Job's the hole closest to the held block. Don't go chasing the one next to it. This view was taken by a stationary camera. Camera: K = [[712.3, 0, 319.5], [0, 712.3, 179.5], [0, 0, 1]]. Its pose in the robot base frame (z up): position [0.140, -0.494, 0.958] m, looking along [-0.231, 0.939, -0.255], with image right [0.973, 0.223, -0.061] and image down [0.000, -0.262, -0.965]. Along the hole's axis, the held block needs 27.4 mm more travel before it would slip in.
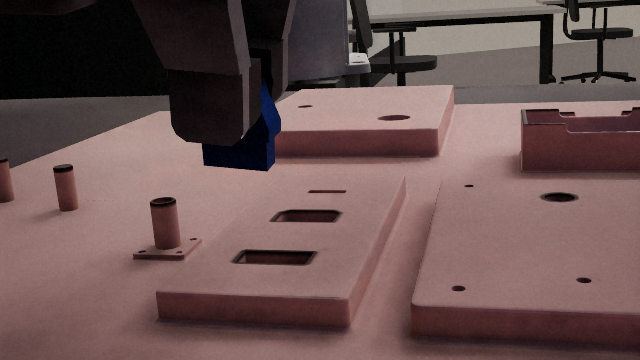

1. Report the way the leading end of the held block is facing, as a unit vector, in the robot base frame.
[-0.09, 0.16, -0.98]
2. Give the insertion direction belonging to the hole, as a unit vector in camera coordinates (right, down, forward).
[0.06, 0.97, 0.25]
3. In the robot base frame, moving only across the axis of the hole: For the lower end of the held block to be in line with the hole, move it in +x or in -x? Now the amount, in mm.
+x, 6.5 mm
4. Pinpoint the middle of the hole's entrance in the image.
[274, 257]
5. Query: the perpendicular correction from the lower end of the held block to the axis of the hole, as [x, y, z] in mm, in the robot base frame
[6.5, 3.4, 0.0]
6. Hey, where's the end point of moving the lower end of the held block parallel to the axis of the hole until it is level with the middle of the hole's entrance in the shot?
[248, 260]
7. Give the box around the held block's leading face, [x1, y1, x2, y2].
[203, 156, 275, 171]
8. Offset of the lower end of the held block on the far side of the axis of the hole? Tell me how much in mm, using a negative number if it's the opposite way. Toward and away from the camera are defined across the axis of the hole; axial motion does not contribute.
-1.1
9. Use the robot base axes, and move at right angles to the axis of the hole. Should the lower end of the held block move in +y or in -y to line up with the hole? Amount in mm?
+y, 3.4 mm
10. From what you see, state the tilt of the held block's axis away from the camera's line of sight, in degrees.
67°
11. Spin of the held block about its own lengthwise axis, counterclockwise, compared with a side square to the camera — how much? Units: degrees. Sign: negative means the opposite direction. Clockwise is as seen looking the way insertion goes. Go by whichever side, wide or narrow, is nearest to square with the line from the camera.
-22
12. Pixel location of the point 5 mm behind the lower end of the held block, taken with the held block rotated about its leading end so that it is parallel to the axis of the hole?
[237, 145]
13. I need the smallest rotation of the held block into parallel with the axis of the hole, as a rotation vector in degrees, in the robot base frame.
[-9, -5, 0]
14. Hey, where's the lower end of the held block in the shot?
[239, 163]
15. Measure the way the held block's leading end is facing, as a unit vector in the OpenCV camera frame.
[0.01, 0.91, 0.42]
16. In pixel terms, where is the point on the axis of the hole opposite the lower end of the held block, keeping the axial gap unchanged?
[266, 160]
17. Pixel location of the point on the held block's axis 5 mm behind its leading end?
[238, 146]
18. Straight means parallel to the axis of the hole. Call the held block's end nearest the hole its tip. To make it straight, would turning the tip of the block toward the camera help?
Yes
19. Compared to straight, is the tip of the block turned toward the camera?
No
